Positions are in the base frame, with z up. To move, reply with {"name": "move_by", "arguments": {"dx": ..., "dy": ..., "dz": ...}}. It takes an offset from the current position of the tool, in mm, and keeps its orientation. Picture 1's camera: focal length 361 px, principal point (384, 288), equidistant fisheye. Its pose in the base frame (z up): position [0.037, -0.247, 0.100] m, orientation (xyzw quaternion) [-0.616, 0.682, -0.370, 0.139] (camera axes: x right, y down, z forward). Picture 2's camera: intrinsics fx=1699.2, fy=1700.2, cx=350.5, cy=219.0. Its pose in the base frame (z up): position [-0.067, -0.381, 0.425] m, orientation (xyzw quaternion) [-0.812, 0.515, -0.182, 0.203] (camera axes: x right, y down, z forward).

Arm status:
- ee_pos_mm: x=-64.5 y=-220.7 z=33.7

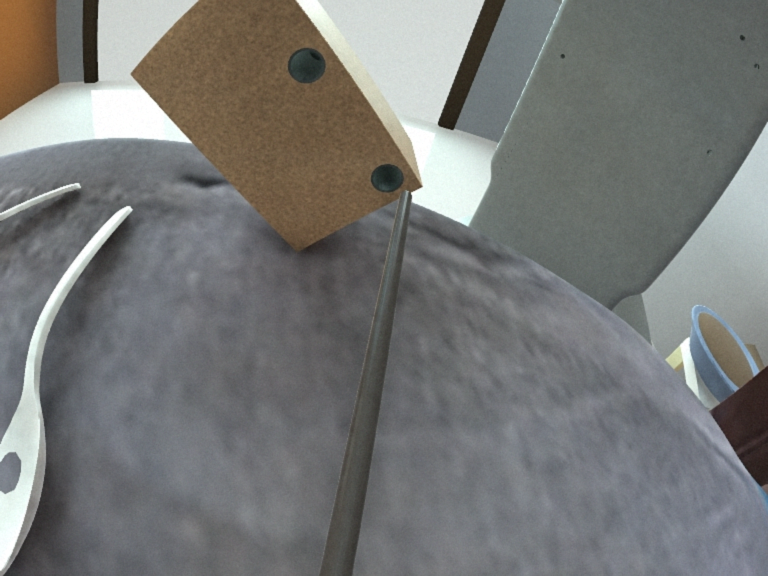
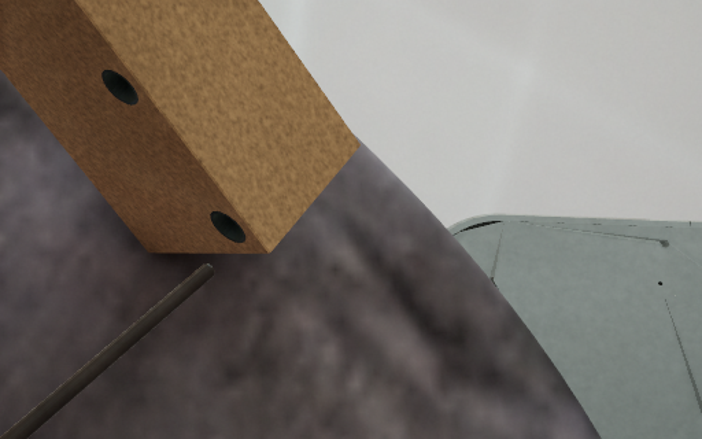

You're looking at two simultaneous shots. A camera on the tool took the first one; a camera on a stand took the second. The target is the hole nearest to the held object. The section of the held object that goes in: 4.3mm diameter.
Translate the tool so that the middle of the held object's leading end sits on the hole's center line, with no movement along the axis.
{"name": "move_by", "arguments": {"dx": 0.9, "dy": 4.8, "dz": -3.1}}
